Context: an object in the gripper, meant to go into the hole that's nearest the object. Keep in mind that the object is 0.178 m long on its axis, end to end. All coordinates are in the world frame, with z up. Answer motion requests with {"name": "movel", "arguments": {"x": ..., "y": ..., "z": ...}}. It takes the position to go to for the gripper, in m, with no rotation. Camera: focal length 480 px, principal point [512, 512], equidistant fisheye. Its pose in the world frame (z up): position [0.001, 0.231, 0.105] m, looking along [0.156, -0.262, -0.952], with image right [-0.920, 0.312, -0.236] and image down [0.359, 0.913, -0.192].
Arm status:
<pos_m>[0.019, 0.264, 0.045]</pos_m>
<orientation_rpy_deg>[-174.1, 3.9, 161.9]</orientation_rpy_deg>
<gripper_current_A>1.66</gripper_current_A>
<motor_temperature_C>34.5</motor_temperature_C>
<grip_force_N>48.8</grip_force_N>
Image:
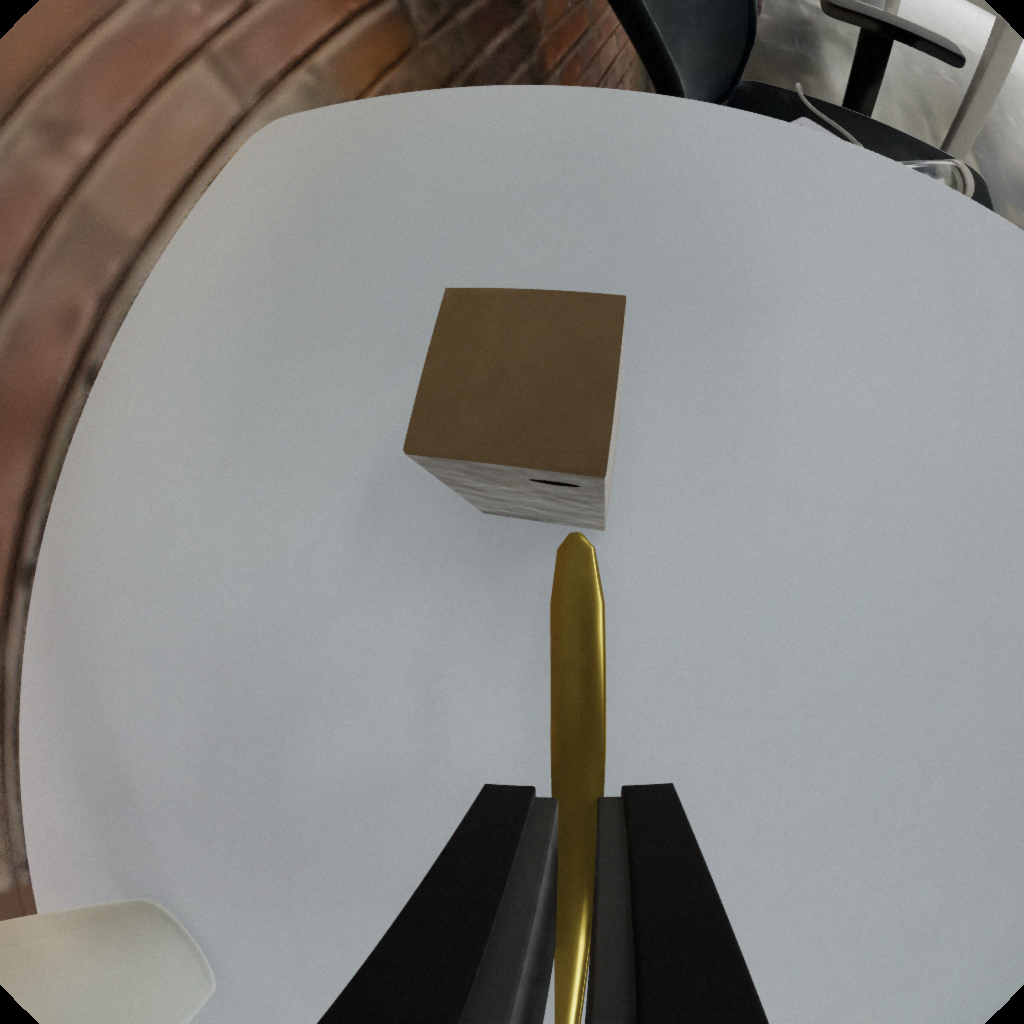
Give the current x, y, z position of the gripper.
[0.019, 0.264, 0.045]

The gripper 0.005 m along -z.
{"name": "movel", "arguments": {"x": 0.019, "y": 0.264, "z": 0.040}}

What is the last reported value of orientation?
[-174.1, 3.9, 161.9]
